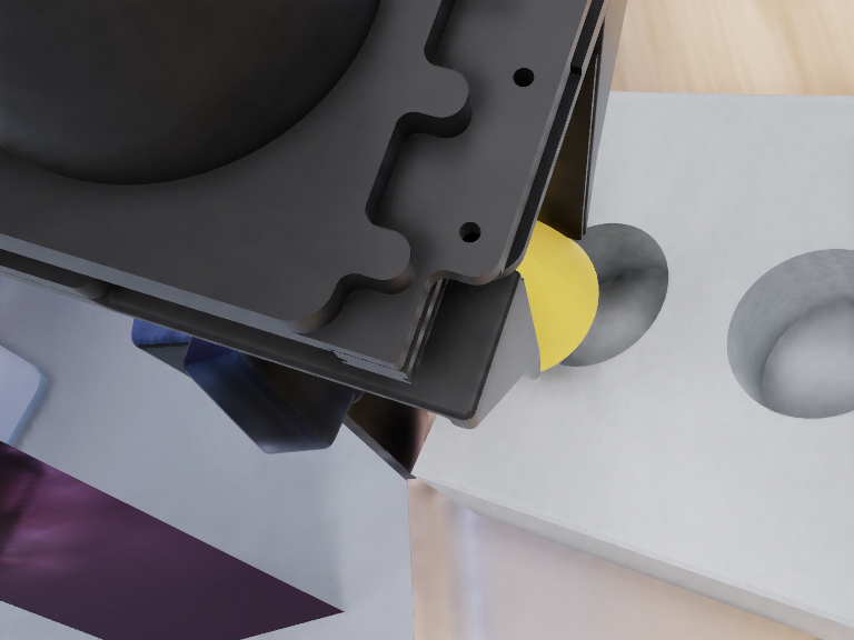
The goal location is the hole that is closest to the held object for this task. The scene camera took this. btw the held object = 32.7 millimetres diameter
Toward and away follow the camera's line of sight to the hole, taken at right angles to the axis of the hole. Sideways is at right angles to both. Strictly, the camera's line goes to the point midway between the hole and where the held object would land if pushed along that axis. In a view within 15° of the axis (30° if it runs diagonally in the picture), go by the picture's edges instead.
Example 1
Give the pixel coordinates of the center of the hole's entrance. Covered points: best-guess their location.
[591, 292]
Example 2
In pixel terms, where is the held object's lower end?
[525, 303]
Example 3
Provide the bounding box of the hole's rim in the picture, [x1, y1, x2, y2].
[520, 223, 668, 366]
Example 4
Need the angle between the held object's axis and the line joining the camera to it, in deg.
31
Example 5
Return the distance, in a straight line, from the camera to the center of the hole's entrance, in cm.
23.1 cm
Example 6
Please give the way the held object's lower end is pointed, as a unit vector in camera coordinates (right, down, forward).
[0.45, 0.33, 0.83]
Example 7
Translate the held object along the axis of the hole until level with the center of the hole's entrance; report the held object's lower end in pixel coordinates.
[542, 318]
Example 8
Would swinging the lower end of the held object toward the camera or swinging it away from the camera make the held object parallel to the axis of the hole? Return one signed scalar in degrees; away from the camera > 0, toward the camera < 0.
-10
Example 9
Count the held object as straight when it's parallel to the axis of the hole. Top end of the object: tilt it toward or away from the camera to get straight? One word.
away
